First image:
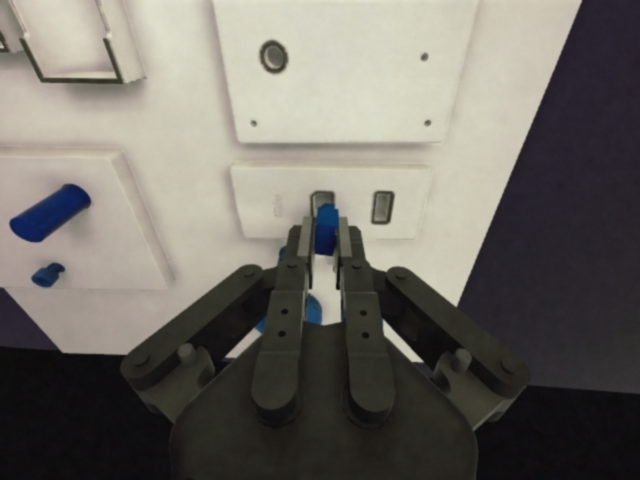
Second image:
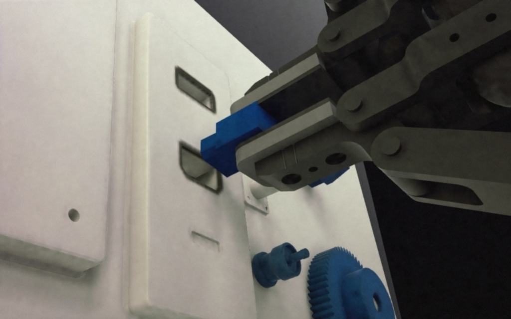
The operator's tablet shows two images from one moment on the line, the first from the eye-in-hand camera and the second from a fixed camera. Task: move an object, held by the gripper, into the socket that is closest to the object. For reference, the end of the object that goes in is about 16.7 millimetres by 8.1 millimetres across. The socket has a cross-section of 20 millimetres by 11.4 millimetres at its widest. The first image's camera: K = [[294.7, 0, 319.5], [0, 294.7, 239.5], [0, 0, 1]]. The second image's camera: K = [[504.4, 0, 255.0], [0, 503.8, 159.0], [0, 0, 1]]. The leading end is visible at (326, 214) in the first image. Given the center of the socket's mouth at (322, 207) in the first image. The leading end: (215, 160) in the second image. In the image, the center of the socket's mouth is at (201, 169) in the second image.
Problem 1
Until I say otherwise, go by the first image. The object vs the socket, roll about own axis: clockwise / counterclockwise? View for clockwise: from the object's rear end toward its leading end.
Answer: clockwise
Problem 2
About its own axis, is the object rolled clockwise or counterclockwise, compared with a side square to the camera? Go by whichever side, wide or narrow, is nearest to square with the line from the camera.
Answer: clockwise
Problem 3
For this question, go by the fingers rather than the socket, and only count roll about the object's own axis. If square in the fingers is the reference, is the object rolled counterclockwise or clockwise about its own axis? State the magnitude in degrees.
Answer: clockwise, 8°
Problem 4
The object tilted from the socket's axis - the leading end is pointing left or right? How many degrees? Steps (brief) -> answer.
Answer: Leading end at (326, 214)
20 mm back along its center line: (325, 234)
If it were straight, that would be at (325, 233)
The difference has a component of 0.2 px left
At about 1.79 px/mm, that's 0.2 / 1.79 = 0.1 mm
Its rear end leans asin(0.1 / 20) = 0° that way
Answer: 0°
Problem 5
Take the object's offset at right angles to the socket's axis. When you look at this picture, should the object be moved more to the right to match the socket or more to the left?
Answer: left
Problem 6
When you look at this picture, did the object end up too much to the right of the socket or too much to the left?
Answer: right
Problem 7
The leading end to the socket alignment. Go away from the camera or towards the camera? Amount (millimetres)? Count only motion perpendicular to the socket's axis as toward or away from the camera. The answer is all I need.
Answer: towards, 2.1 mm
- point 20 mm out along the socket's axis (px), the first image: (321, 225)
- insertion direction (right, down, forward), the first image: [0.03, -0.60, 0.80]
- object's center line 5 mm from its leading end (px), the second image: (226, 154)
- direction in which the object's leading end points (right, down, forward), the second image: [-0.81, 0.40, 0.44]
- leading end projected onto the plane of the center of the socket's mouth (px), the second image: (205, 165)
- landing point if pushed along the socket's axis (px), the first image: (326, 210)
